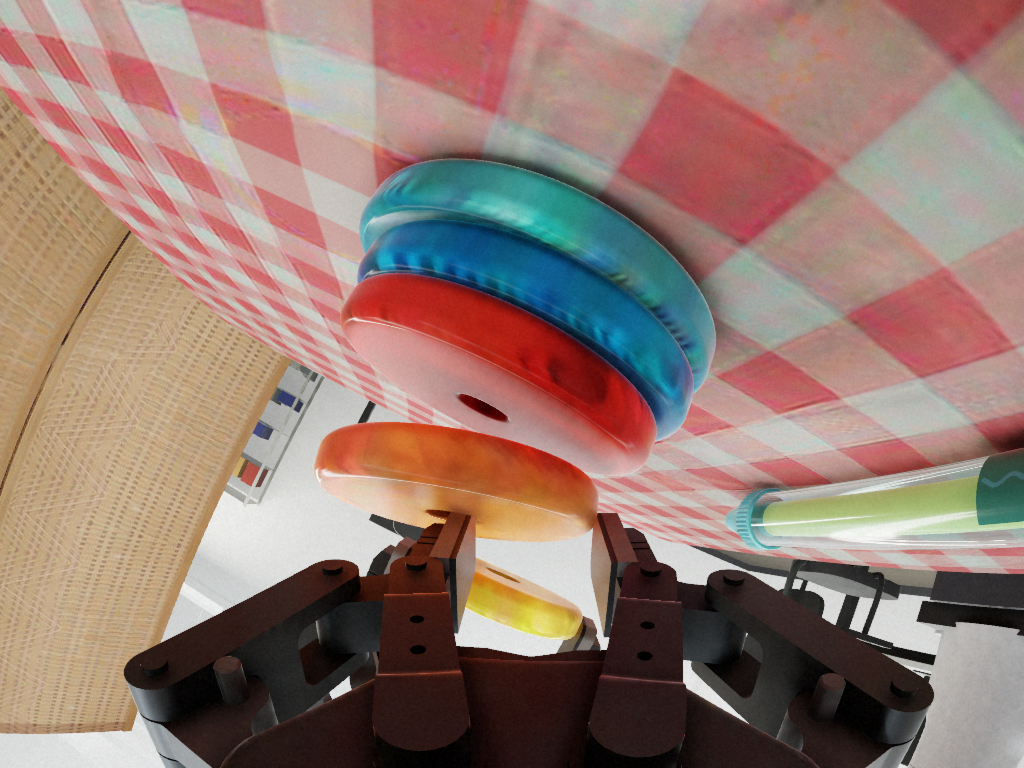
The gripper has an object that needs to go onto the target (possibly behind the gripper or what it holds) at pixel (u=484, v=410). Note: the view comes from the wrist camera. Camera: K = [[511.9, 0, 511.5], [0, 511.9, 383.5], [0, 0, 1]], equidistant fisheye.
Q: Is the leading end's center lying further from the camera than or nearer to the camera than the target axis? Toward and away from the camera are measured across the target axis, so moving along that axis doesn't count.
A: Further

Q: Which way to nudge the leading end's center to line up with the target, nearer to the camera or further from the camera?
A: Nearer

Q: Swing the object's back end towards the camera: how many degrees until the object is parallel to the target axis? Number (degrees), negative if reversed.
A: -11.2

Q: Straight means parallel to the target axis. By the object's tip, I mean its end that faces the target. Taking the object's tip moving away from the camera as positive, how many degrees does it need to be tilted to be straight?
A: -11.2°

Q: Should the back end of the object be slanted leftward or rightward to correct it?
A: It should be slanted leftward.

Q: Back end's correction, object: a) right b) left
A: b
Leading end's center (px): (459, 471)
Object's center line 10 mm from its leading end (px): (453, 501)
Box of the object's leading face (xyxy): [326, 418, 595, 504]
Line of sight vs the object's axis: 75.5 degrees
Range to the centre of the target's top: 15.0 cm
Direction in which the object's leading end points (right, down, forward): [0.14, -0.89, 0.42]
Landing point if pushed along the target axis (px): (484, 419)
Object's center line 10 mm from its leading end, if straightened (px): (445, 499)
